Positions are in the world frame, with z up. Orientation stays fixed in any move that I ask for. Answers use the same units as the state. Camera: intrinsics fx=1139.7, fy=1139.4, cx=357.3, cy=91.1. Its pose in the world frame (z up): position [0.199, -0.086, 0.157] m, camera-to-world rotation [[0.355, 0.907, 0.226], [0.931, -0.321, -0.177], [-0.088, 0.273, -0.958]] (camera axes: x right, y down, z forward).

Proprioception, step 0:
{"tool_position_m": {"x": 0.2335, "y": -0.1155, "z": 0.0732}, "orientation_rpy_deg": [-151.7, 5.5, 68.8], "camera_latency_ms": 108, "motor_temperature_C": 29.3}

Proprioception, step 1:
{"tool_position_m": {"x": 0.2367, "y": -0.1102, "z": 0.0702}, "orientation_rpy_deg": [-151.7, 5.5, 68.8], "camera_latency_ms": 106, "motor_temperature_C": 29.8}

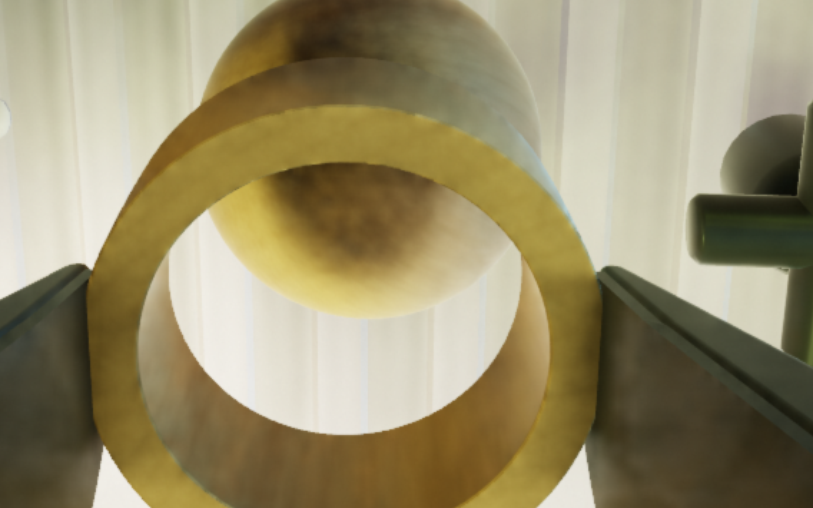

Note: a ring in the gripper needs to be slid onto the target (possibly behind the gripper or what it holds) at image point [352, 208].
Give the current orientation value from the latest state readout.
[-151.7, 5.5, 68.8]
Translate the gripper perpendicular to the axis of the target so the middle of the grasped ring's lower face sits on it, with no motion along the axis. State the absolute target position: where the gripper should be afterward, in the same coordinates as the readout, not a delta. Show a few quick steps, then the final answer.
Now at {"x": 0.2367, "y": -0.1102, "z": 0.0702}
Move by {"x": -0.0012, "y": -0.0003, "z": 0.0000}
x: 0.2367 - 0.0012 = 0.2355
y: -0.1102 - 0.0003 = -0.1105
z: 0.0702 + 0.0000 = 0.0702
So: {"x": 0.2355, "y": -0.1105, "z": 0.0702}
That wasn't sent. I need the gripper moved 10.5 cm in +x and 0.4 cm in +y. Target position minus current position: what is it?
{"x": 0.1050, "y": 0.0040, "z": 0.0000}
